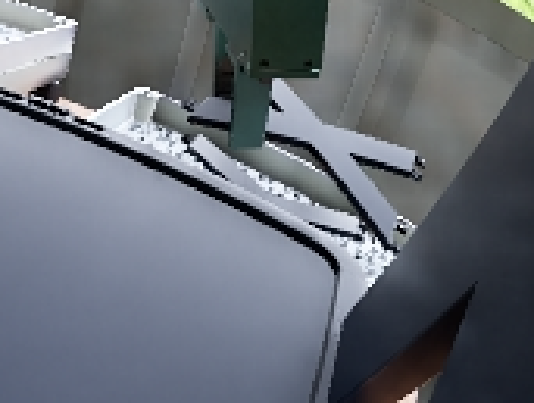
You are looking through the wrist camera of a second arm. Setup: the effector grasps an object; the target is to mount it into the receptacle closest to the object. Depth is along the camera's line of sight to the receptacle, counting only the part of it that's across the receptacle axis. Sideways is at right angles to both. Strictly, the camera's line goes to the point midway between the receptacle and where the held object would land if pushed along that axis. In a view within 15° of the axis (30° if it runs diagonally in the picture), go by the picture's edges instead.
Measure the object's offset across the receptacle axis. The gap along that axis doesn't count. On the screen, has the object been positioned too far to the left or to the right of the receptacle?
It has been positioned too far to the right.

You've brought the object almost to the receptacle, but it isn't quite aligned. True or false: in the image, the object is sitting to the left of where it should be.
False

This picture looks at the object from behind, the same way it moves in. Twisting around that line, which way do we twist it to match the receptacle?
Counterclockwise.

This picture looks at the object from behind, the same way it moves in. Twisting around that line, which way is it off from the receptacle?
Clockwise.

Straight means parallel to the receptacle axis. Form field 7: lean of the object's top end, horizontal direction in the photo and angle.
Right, 3°

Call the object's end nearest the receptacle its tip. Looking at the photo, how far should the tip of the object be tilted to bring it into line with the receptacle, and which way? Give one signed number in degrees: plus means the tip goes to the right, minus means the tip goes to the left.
3°

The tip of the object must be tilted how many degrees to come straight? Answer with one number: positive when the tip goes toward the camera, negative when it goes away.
+11°

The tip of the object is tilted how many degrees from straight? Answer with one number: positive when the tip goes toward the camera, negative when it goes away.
-11°

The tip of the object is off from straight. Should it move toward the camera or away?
toward
